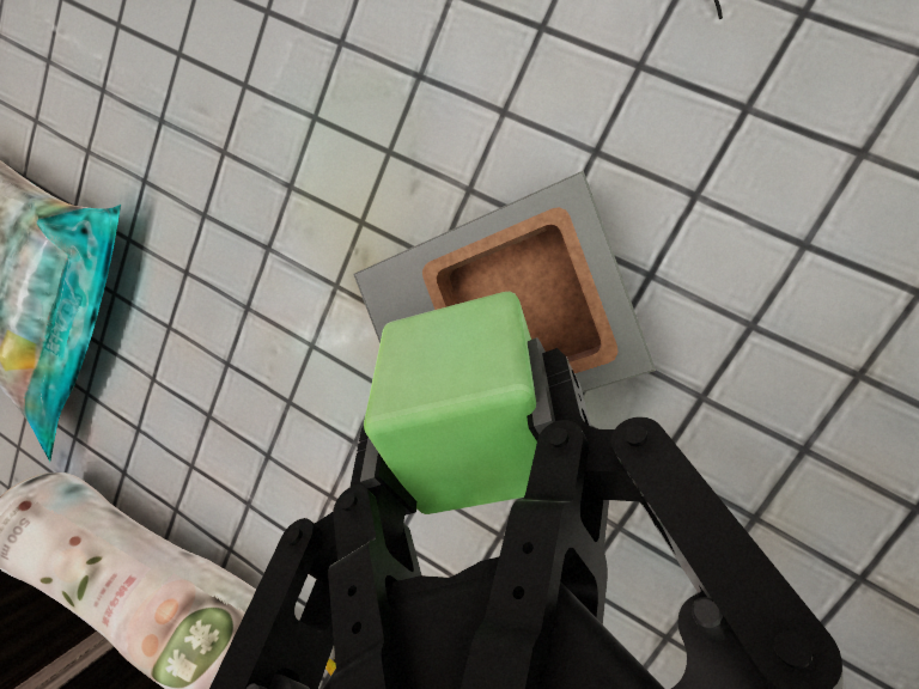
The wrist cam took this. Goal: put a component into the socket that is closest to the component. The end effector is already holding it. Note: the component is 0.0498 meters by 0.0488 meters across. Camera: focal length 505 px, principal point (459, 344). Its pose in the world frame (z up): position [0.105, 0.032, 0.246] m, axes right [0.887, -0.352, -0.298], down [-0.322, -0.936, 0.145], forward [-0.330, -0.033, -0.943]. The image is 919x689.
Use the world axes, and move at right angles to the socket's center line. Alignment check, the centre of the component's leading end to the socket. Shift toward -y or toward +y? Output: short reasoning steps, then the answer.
Move to the right ≈ 13.7 mm, along [0.93, -0.37, 0.00]
Move toward the bottom of the picture ≈ -14.8 mm, along [-0.37, -0.93, 0.00]
y: 13.7 × -0.37 + -14.8 × -0.93 = 8.7 mm
Answer: +y

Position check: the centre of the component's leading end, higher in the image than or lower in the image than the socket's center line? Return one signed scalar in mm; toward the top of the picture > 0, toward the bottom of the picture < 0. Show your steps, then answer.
Leading end at (467, 353), socket at (515, 310)
Gap along the axis ≈ 23.7 mm
Pushed straight in, it lands at (483, 344)
Its miss has a component of 35.3 px toward the bottom of the picture
Scale that way ≈ 2.39 px/mm
Offset = 35.3 / 2.39 = 14.8 mm
Answer: -14.8

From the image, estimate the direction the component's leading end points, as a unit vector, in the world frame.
[-0.04, 0.57, -0.82]

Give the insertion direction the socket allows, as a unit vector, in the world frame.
[0.00, 0.00, -1.00]

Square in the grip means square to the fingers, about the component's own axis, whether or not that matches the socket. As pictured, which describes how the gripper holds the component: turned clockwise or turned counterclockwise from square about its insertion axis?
It's held turned clockwise from square.

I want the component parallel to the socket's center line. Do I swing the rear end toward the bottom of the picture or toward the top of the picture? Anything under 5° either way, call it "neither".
up

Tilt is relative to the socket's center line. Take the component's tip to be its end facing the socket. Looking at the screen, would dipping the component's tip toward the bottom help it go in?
Yes

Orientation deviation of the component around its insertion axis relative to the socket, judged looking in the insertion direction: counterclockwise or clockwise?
clockwise
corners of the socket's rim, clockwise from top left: (433, 272), (556, 220), (604, 350), (477, 391)
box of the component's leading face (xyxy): [383, 286, 543, 408]
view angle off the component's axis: 40°
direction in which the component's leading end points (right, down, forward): [0.01, -0.63, 0.77]
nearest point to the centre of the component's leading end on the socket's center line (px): (502, 315)
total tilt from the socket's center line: 35°
